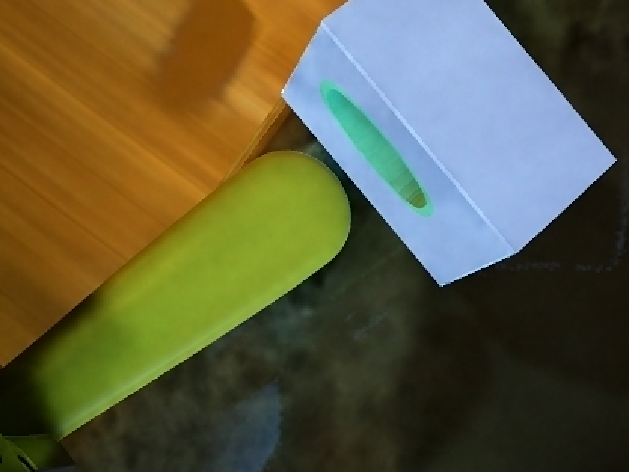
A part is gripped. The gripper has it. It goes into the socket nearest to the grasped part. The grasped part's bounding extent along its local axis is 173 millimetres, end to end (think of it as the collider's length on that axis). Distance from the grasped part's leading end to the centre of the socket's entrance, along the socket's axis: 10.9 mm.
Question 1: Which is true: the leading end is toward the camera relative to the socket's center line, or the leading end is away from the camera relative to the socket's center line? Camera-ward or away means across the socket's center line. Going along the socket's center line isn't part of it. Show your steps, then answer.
Leading end at (336, 178), socket at (375, 149)
Gap along the axis ≈ 10.9 mm
Pushed straight in, it lands at (378, 143)
Its miss has a component of 5.7 px toward the camera
Scale that way ≈ 1.81 px/mm
Offset = 5.7 / 1.81 = 3.1 mm
So: Toward
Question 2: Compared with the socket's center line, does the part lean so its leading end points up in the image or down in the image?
Down
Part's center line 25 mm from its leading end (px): (227, 257)
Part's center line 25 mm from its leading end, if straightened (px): (231, 262)
